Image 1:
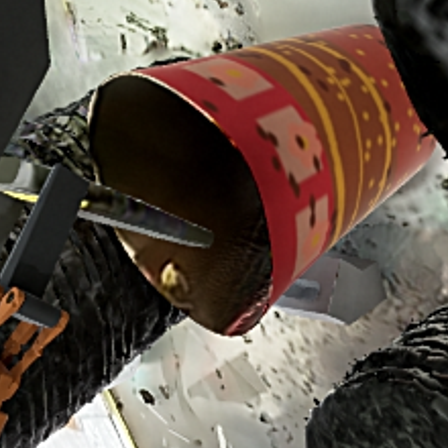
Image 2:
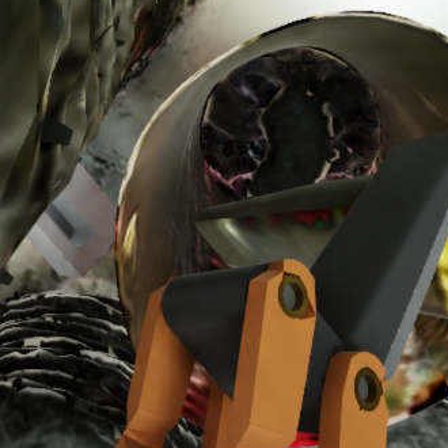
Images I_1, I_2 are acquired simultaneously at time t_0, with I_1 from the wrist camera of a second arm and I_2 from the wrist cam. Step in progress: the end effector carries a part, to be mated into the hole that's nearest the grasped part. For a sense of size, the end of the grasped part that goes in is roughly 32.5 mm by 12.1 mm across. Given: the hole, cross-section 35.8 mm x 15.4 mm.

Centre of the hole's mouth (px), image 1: [299, 288]
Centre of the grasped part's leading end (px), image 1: [198, 238]
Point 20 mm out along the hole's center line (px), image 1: [284, 281]
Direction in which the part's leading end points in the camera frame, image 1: [0.64, 0.32, 0.70]
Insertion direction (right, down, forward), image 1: [0.58, 0.40, 0.72]
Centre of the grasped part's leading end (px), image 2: [219, 237]
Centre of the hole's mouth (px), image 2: [68, 218]
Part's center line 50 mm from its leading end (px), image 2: [295, 240]
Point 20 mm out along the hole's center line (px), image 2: [83, 217]
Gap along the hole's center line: 13.47 cm
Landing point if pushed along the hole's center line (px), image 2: [79, 237]
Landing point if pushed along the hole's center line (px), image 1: [311, 293]
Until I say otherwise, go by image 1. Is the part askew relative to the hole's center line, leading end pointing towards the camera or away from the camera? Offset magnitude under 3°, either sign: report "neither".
neither
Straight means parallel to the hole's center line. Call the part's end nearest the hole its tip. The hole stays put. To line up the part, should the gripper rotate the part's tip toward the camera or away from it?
Rotate the tip 2° away from the camera.
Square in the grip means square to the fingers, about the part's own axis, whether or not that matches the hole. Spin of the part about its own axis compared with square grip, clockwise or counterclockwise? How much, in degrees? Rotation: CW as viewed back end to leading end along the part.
Counterclockwise, 1°
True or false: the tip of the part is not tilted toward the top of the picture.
False
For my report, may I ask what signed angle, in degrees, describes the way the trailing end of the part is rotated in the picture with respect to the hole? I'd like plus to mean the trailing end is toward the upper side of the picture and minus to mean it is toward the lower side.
-5°
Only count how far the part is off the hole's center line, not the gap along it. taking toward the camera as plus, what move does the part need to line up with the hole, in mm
-12.6 mm
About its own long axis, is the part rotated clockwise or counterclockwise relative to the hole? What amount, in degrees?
0°
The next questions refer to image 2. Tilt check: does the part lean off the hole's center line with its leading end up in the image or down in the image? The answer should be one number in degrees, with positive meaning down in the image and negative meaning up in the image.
-1
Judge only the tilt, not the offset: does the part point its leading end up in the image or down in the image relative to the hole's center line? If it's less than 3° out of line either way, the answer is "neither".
neither
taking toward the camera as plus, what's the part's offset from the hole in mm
-6.8 mm
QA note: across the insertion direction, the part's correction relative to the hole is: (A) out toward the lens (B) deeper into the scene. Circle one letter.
A
